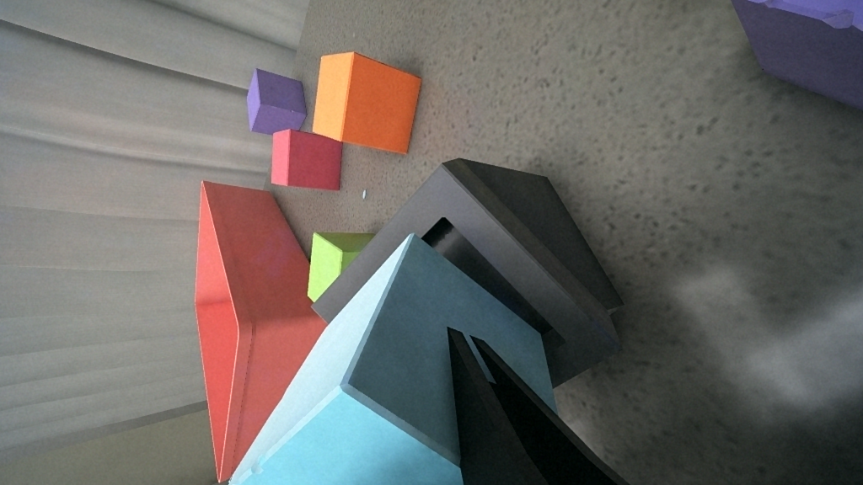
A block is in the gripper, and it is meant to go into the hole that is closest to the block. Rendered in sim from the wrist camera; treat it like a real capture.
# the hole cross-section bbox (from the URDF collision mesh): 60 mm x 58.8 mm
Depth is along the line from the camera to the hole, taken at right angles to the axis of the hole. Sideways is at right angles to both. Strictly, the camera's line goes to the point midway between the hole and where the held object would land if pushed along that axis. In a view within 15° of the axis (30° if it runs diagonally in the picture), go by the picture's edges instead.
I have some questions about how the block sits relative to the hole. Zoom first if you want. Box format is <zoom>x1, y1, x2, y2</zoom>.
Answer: <zoom>230, 85, 630, 485</zoom>
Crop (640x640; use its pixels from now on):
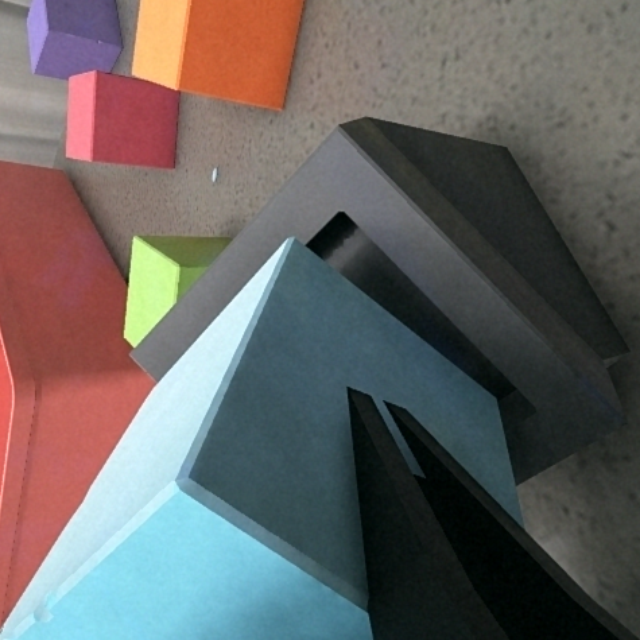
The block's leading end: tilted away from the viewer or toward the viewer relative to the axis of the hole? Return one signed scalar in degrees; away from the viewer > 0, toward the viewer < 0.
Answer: -4
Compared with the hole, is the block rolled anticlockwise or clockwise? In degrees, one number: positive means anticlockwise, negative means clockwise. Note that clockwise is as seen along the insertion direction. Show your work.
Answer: Across its leading end, its midline runs from (214, 319) to (408, 461)
Matched to the hole, that would run from (217, 316) to (405, 464)
So it's rolled about 2° anticlockwise
So: 2
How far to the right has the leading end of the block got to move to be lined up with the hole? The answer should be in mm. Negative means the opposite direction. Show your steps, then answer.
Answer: Leading end at (315, 393), hole at (346, 384)
Gap along the axis ≈ 8.3 mm
Pushed straight in, it lands at (326, 374)
Its miss has a component of 22.5 px to the left
Scale that way ≈ 4.3 px/mm
Offset = 22.5 / 4.3 = 5.2 mm
So: 5.2
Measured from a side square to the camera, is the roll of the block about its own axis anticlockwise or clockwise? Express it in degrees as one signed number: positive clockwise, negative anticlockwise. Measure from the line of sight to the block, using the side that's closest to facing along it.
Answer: 29
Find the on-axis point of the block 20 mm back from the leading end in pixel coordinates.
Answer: (300, 464)
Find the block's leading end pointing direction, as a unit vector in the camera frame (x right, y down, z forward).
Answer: [0.14, -0.44, 0.89]
